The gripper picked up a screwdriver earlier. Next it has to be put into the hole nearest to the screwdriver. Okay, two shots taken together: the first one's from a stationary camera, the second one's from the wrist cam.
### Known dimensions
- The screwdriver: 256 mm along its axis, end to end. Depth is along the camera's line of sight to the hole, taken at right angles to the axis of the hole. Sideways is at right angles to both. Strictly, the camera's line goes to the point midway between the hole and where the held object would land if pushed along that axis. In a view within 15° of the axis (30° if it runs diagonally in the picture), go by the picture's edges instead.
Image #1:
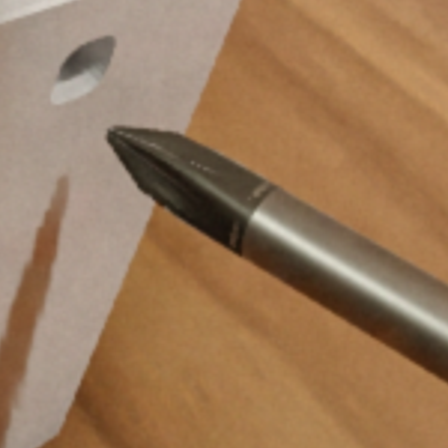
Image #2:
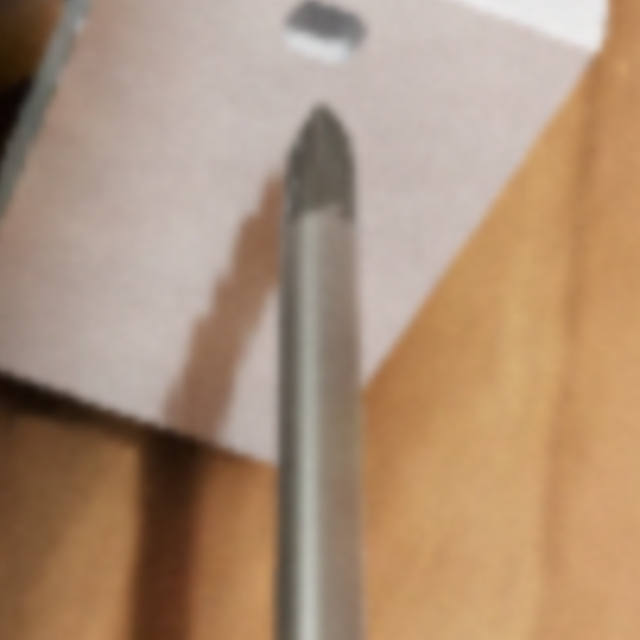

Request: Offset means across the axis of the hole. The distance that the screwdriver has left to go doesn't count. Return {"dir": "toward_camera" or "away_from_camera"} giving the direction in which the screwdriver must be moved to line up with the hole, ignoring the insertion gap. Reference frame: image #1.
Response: {"dir": "toward_camera"}
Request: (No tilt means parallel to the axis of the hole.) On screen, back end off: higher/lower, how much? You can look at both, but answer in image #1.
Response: Higher, 11°
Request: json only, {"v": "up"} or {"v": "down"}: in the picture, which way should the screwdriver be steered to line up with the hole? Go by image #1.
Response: {"v": "up"}
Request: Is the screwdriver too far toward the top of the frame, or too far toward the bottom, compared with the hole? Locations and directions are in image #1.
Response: Too far toward the bottom
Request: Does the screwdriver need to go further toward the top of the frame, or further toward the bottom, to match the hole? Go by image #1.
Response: Further toward the top
